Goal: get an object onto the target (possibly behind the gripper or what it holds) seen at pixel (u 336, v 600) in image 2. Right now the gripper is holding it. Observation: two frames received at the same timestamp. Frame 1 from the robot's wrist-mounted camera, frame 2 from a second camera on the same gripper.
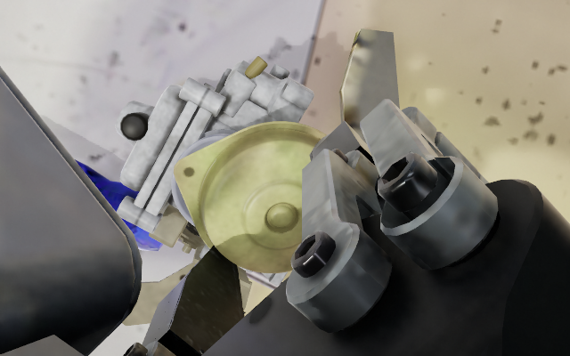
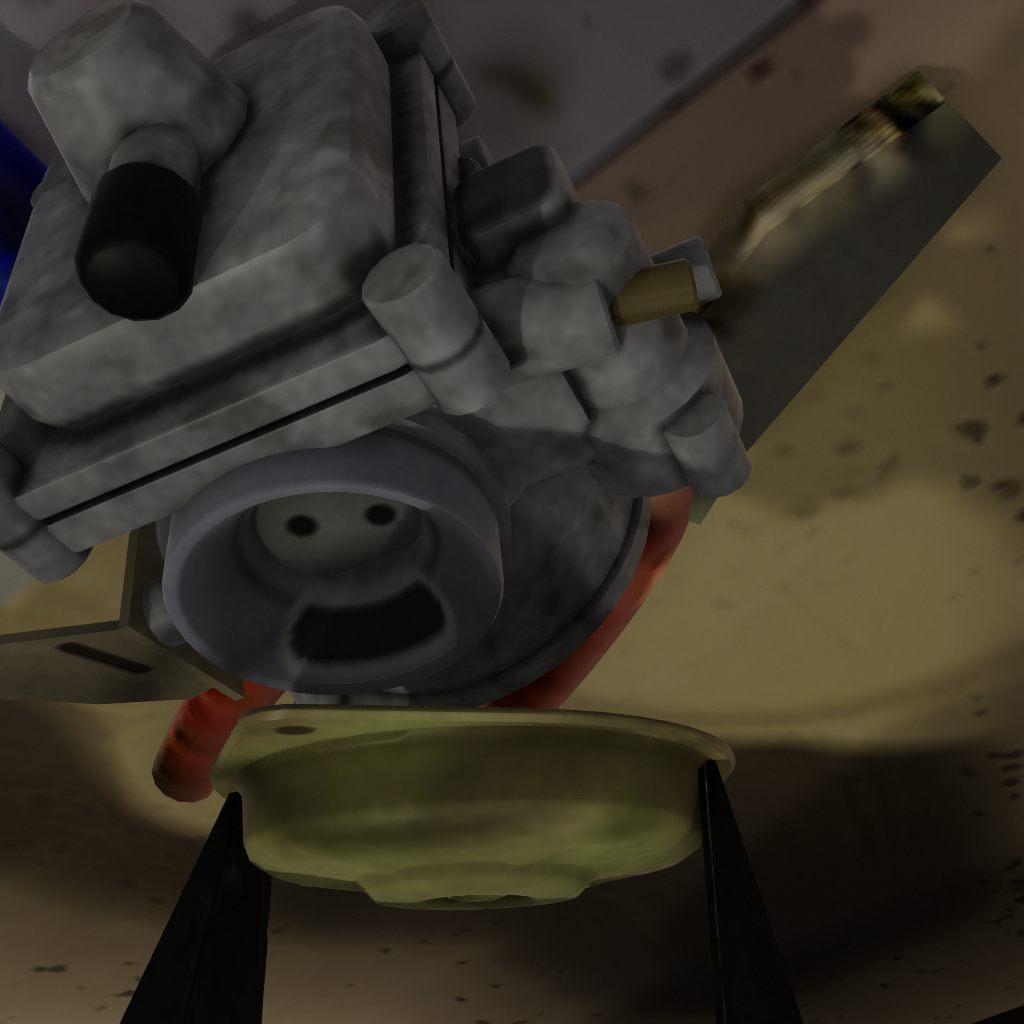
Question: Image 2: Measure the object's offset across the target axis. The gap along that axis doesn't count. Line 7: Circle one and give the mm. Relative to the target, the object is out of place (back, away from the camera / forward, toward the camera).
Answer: Back, away from the camera, 12.0 mm

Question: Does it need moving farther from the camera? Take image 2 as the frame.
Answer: No.

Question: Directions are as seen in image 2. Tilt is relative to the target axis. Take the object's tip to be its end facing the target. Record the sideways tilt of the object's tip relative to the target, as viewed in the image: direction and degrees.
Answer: Right, 1.8°

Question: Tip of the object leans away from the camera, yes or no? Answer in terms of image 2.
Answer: No

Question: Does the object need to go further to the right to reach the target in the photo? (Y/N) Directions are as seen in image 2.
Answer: N

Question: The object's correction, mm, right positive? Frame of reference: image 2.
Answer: -13.5 mm
